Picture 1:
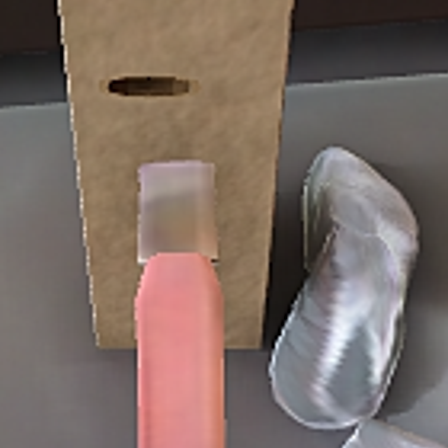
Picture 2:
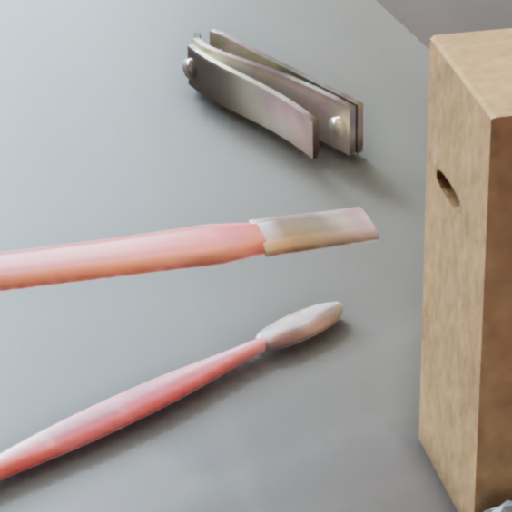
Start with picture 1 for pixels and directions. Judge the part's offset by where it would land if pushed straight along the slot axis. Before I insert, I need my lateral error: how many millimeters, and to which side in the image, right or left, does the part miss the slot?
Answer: 3.4 mm, right

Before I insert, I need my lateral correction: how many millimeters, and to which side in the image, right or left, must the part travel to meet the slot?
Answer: 3.4 mm, left

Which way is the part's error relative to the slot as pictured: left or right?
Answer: Right

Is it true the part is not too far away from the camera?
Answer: No

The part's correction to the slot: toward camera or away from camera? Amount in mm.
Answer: Toward camera, 1.6 mm.

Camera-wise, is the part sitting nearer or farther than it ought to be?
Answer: farther
